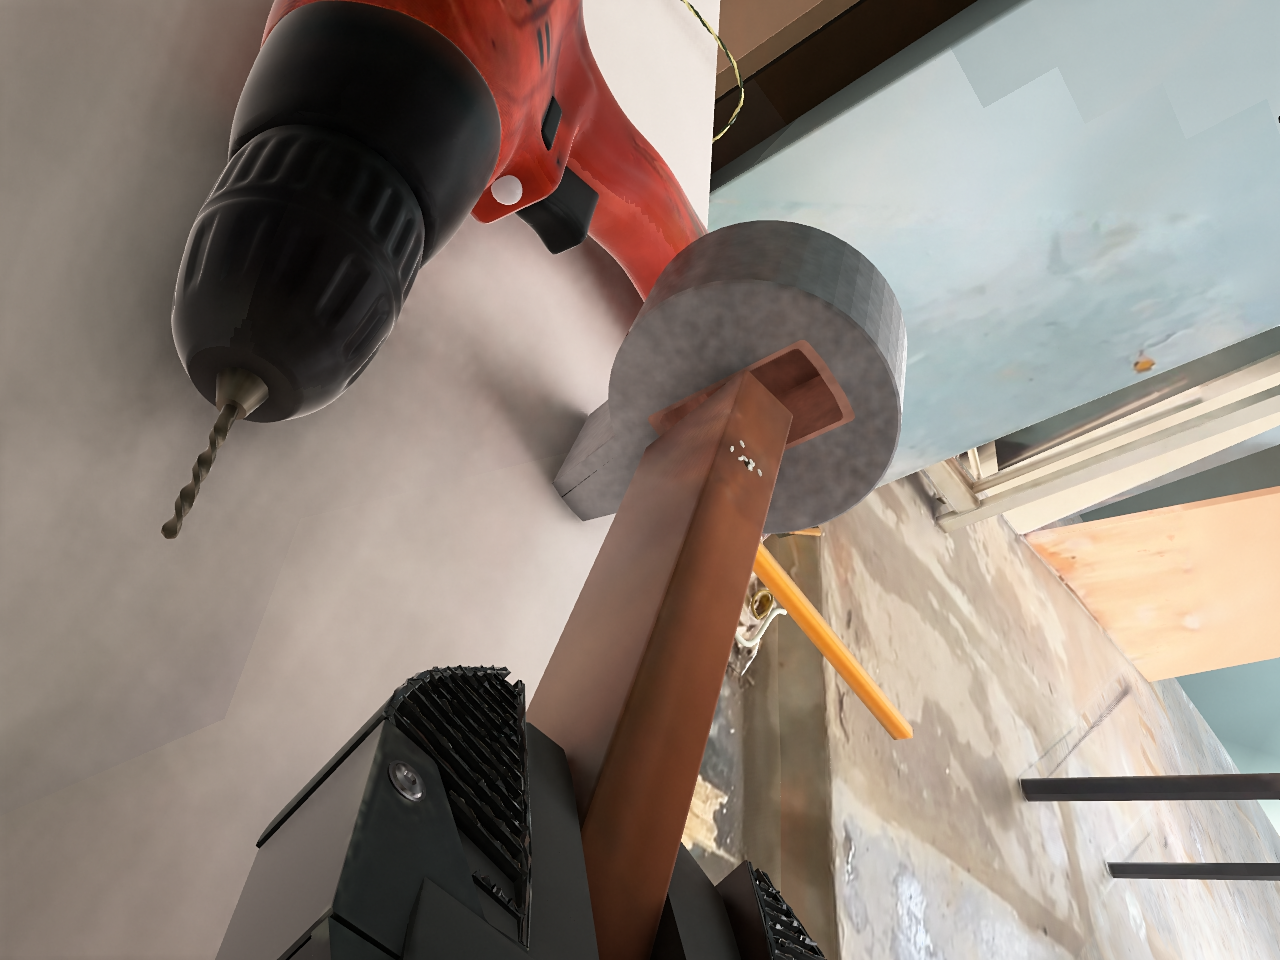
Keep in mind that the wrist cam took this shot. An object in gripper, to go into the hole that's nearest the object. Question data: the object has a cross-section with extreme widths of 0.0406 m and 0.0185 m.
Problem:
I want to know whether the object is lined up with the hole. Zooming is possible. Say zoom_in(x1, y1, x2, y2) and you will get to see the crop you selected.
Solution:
zoom_in(320, 180, 920, 780)
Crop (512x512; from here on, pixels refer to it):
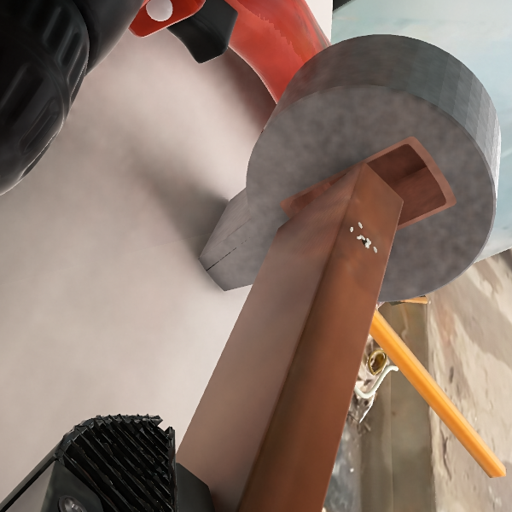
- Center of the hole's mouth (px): (366, 202)
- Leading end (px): (338, 216)
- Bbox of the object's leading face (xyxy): [276, 160, 405, 267]
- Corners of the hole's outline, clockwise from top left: (287, 202), (410, 141), (450, 202), (327, 257)
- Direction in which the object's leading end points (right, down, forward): [0.25, -0.57, 0.79]
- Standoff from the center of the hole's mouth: 2.0 mm
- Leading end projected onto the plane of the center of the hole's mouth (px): (339, 212)
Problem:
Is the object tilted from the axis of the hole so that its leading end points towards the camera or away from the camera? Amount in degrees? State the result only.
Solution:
1° towards
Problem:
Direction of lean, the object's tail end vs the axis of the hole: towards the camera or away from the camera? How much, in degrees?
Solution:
1° away
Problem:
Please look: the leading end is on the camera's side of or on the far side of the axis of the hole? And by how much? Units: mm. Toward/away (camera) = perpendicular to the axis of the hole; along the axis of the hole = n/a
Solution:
6.7 mm to the far side
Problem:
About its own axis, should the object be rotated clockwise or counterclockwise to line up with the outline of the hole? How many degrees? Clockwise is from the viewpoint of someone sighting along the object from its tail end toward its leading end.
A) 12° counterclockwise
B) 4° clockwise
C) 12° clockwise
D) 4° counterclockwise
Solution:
C
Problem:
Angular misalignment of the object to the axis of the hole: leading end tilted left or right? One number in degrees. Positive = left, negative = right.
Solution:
-1
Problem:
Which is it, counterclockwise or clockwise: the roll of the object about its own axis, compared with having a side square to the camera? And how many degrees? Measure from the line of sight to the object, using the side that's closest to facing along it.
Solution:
28° clockwise
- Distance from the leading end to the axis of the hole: 9.7 mm
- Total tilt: 1°
